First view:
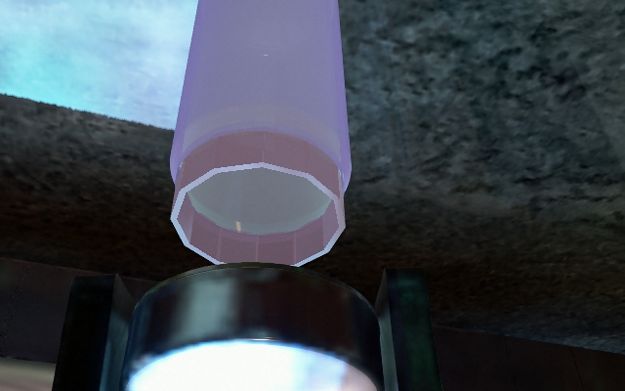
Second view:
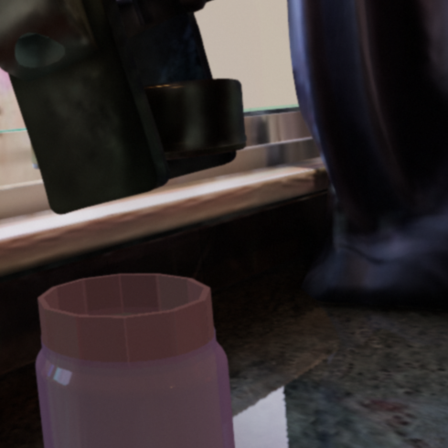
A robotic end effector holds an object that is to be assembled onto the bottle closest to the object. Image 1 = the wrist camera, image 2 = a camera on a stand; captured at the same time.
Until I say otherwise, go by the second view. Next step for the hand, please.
Move the object 0.58 cm left and 0.36 cm away from the camera. Then push it straight on.
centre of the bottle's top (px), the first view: (259, 223)
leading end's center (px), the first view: (256, 331)
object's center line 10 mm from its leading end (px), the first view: (254, 383)
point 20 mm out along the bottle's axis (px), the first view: (255, 300)
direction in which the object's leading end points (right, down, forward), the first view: [-0.02, -0.75, 0.66]
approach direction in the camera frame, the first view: [-0.02, -0.75, 0.66]
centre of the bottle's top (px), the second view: (120, 292)
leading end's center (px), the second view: (134, 158)
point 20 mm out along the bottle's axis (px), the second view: (112, 206)
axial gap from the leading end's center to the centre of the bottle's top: 3.06 cm
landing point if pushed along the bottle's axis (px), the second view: (147, 295)
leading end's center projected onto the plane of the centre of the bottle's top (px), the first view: (262, 203)
